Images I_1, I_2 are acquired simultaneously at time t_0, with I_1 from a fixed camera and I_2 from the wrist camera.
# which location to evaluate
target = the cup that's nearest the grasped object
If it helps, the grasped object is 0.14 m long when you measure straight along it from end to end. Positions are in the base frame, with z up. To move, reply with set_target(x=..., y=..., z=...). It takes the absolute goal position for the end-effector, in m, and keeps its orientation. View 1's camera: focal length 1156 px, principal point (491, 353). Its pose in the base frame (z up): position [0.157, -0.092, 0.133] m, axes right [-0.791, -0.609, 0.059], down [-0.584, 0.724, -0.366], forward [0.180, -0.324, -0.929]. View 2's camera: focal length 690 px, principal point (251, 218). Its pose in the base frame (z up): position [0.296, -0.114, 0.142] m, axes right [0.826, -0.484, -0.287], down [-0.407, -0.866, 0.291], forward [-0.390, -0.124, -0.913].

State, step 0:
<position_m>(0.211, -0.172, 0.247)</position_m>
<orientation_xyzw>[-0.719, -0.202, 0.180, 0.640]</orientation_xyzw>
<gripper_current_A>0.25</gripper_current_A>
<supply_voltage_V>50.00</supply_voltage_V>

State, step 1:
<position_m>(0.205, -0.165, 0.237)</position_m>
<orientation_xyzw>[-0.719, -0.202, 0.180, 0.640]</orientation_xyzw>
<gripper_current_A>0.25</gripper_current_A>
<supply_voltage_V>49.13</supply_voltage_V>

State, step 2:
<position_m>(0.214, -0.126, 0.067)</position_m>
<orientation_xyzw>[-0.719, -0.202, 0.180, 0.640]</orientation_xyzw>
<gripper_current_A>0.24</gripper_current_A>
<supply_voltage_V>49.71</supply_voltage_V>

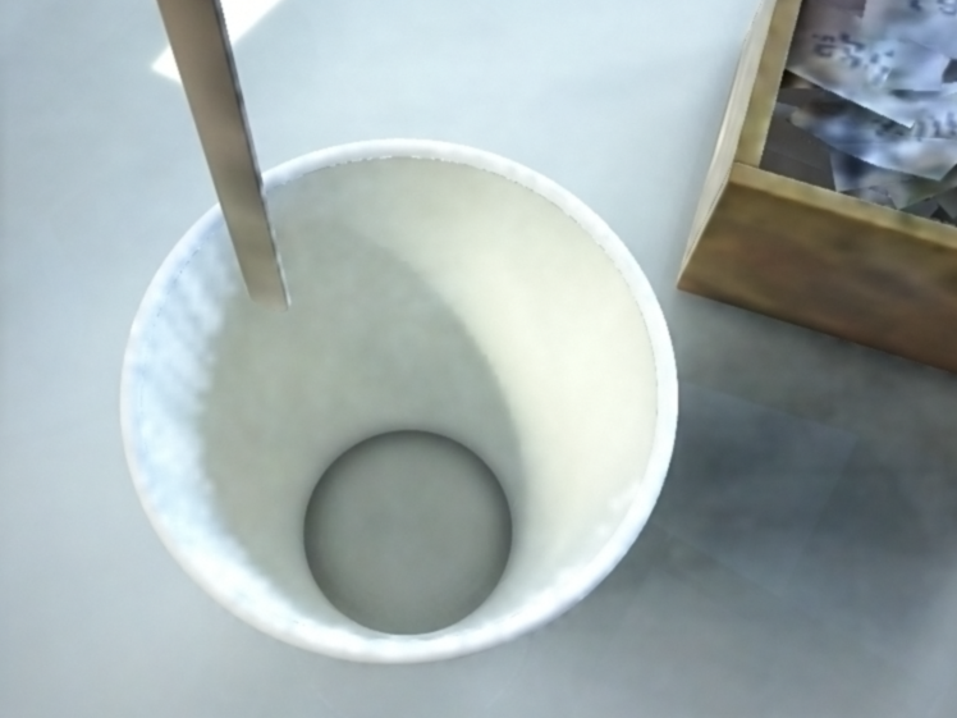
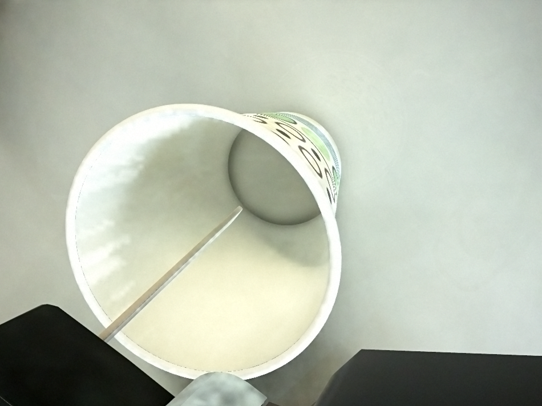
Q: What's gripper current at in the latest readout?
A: 0.24 A

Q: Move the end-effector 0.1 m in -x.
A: set_target(x=0.114, y=-0.126, z=0.067)

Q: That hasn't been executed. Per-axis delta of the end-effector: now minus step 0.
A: (0.003, 0.046, -0.180)

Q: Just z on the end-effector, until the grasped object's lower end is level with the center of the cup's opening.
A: set_target(x=0.214, y=-0.126, z=0.061)
